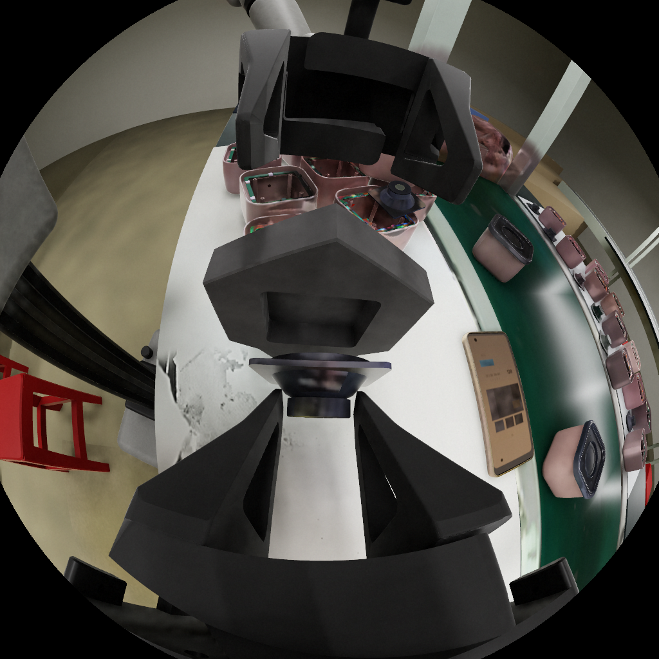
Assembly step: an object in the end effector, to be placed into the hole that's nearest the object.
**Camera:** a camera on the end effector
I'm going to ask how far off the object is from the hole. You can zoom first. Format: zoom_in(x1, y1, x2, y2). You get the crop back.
zoom_in(190, 250, 440, 500)
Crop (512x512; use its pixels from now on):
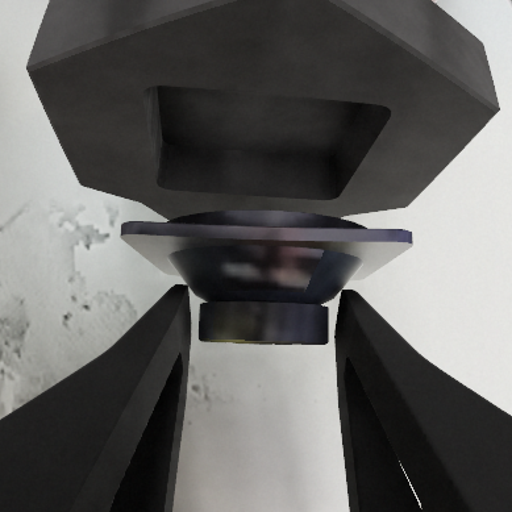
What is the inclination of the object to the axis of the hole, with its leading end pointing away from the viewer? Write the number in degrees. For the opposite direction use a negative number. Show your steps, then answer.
If it were straight, the object would be seen about 71° from end-on
It's seen about 77° from end-on
Its back end leans 77 - 71 = 6° away from the viewer, so its leading end points toward the viewer
Final answer: -6
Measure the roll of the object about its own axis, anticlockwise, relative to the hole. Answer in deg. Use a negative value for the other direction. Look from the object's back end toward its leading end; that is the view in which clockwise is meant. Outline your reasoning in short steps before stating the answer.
Across its leading end, its midline runs from [161, 228] to [370, 234]
Matched to the hole, that would run from [160, 226] to [367, 237]
So it's rolled about 6° anticlockwise
Final answer: 6
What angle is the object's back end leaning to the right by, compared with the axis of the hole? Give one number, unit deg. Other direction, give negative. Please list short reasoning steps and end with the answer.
Leading end at [266, 232]
20 mm back along its center line: [263, 322]
If it were straight, that would be at [264, 321]
The difference has a component of 0.7 px to the left
At about 4.71 px/mm, that's 0.7 / 4.71 = 0.1 mm
Its back end leans asin(0.1 / 20) = 0° that way
Final answer: 0
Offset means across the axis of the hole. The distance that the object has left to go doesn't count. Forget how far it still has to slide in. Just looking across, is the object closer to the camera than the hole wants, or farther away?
closer
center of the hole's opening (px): [257, 154]
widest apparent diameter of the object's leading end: 211 px
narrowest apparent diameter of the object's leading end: 48 px
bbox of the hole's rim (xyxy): [141, 84, 396, 201]
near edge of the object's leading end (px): [267, 204]
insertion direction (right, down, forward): [0.00, -0.90, 0.45]
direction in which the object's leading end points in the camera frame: [0.02, -0.94, 0.35]
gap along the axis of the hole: 22.4 mm
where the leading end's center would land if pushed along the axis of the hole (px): [267, 144]
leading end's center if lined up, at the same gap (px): [255, 239]
